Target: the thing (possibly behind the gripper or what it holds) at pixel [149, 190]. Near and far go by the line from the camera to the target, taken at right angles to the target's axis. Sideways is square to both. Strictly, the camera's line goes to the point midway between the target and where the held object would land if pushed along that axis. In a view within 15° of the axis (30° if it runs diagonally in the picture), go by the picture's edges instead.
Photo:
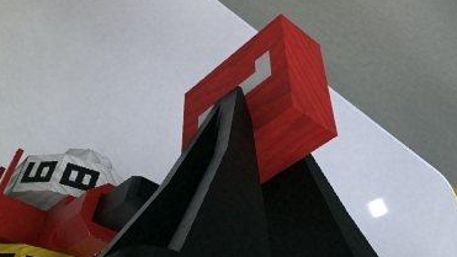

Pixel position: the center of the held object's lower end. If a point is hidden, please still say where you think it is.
(203, 148)

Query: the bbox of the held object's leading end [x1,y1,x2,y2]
[178, 93, 225, 207]

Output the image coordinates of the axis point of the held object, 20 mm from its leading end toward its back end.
(243, 118)

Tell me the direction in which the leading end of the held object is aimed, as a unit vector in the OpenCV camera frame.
[-0.72, 0.50, 0.48]

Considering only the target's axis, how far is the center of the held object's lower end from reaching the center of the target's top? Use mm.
30.2 mm

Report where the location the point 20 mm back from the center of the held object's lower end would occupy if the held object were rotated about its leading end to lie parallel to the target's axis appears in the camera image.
(240, 124)

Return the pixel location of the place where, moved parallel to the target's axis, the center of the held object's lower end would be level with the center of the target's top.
(157, 177)

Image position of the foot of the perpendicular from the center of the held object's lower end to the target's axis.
(196, 162)

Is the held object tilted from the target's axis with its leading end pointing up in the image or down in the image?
down

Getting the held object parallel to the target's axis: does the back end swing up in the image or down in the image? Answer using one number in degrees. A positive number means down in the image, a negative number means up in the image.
3

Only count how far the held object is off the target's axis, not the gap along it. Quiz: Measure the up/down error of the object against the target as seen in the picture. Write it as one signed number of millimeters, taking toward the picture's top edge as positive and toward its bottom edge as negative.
+2.7 mm

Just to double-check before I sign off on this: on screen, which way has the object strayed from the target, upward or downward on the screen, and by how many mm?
Upward, 2.7 mm

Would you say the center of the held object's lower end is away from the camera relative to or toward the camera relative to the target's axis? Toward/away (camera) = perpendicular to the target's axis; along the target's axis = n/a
away

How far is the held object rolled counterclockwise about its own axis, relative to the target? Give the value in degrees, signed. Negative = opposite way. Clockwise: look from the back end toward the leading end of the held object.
10

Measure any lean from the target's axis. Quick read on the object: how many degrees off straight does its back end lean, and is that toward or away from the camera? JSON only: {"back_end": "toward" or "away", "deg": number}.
{"back_end": "away", "deg": 9}

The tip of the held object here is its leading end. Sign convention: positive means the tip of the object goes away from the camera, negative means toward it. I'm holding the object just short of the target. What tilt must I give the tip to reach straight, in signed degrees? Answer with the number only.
9

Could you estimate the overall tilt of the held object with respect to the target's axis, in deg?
10
